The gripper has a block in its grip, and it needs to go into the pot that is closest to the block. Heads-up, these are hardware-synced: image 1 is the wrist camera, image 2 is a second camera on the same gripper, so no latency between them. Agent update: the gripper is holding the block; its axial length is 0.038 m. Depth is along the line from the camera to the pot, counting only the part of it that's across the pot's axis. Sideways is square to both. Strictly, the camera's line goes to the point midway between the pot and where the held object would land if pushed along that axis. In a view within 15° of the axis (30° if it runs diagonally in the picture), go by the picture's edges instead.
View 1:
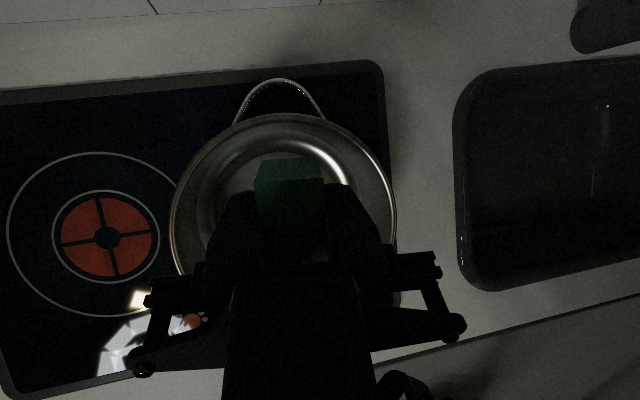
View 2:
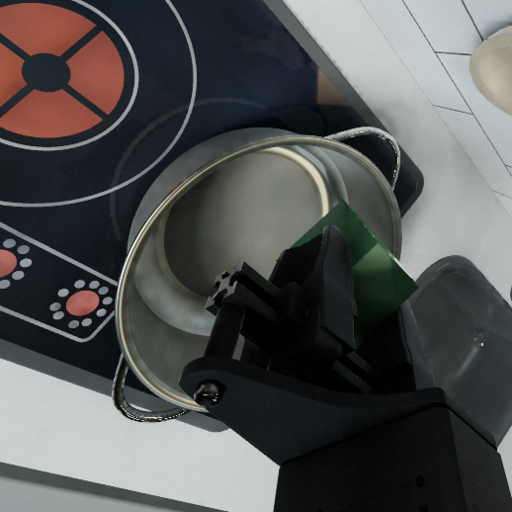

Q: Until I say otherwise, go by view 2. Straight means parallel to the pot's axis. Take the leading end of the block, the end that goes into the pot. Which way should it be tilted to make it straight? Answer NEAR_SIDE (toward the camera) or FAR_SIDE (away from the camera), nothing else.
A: NEAR_SIDE
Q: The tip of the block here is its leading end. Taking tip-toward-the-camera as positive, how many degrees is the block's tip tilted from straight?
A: -6 degrees
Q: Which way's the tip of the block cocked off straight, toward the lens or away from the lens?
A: Away
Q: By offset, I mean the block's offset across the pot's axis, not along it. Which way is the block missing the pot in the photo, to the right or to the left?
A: It's missing it to the right.
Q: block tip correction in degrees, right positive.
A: -10
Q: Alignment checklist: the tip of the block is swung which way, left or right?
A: right
